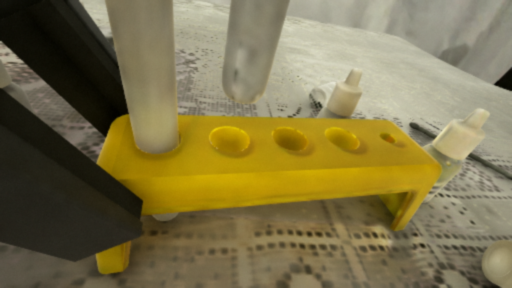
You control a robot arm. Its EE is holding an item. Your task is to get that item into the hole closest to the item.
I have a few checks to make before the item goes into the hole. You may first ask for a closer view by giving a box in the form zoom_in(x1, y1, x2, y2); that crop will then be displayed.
zoom_in(130, 0, 340, 210)
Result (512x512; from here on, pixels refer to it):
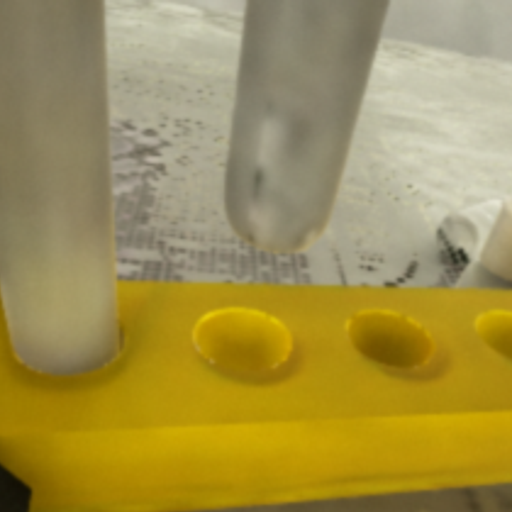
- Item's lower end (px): (272, 236)
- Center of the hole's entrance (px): (243, 337)
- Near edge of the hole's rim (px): (238, 368)
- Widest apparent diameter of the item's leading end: 89 px
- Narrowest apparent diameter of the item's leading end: 42 px
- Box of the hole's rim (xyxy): [195, 309, 289, 368]
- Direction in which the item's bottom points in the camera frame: [-0.21, 0.76, 0.61]
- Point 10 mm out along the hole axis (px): (250, 288)
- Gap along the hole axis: 19.7 mm
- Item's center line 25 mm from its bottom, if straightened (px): (300, 53)
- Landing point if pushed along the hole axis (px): (256, 339)

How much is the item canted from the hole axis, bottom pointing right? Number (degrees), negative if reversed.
-1.9

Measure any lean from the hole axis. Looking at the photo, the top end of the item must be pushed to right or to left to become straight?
left
